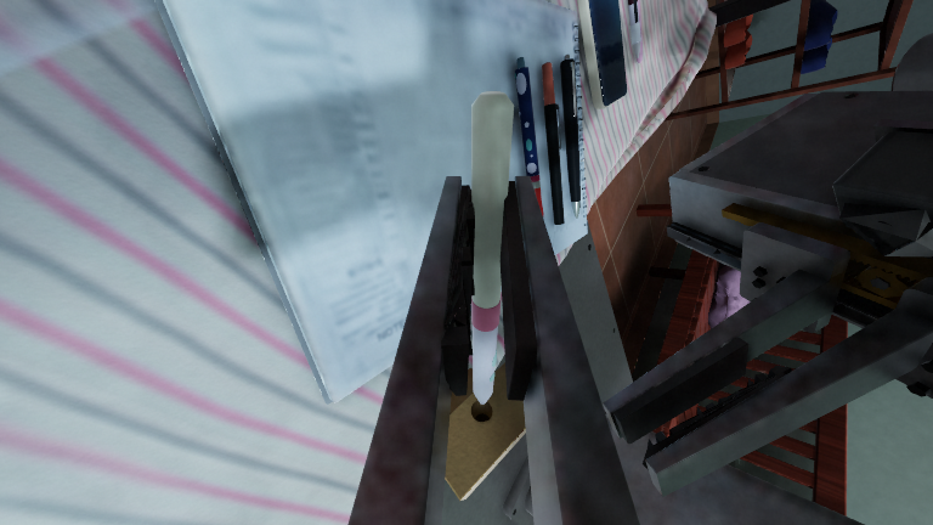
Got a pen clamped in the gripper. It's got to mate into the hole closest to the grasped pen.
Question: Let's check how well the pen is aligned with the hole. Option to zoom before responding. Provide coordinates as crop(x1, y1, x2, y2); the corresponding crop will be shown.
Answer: crop(410, 320, 540, 450)
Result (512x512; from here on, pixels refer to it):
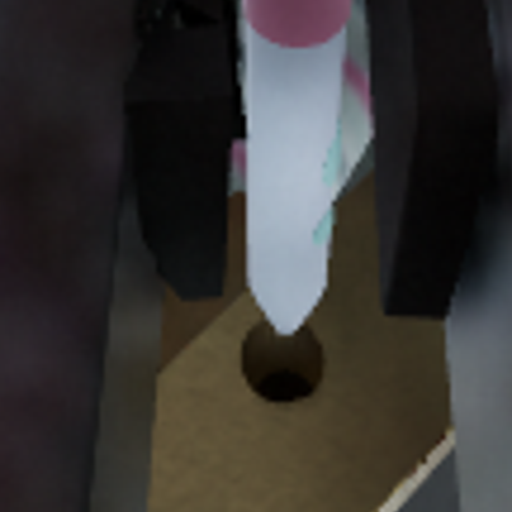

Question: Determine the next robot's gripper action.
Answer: Tilt the pen's rear end 11° toward the bottom of the picture, pivoting on its leading end. Then slide it straight in.
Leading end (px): (285, 322)
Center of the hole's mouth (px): (282, 359)
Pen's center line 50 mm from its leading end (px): (293, 84)
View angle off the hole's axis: 11°
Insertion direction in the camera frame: [0.05, 0.60, 0.80]
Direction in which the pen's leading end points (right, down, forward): [0.02, 0.75, 0.66]
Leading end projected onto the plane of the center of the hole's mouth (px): (287, 358)
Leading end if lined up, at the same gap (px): (280, 323)
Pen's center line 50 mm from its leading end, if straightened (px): (279, 187)
